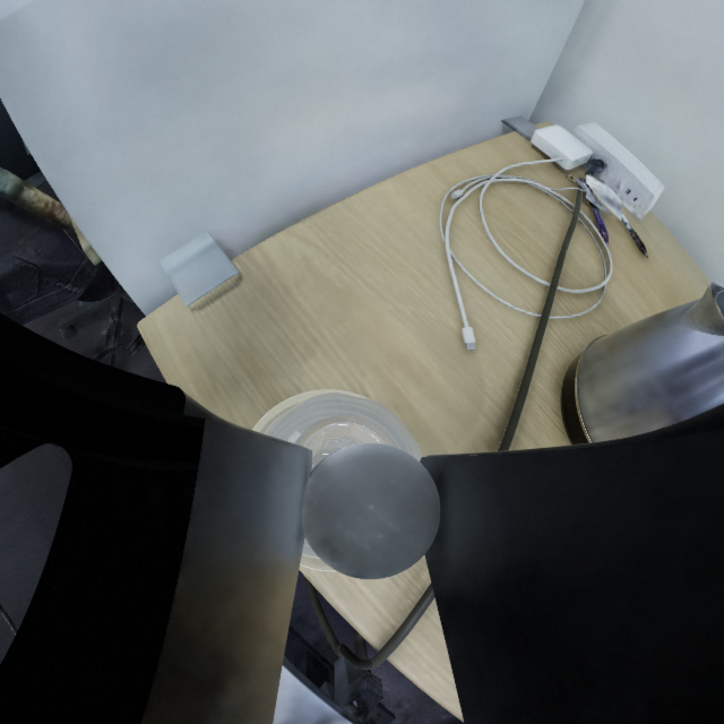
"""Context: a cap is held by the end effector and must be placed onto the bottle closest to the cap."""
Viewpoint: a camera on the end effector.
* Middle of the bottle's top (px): (347,466)
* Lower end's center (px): (366,509)
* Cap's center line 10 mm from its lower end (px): (371,511)
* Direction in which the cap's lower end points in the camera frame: [-0.09, 0.36, 0.93]
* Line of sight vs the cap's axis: 6 degrees
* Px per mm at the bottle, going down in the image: 4.1
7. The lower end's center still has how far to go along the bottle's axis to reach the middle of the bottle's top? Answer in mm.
Hard to tell from nearly end-on: probably 3 to 14 mm. A side view would help.
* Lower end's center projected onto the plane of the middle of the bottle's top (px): (362,508)
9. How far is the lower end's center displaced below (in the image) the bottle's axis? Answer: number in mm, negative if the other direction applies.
10.3
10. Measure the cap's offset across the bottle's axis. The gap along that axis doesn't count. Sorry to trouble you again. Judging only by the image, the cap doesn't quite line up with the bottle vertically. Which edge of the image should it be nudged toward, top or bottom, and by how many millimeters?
Top, 10.3 mm
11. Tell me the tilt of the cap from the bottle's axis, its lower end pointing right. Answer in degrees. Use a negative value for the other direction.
0
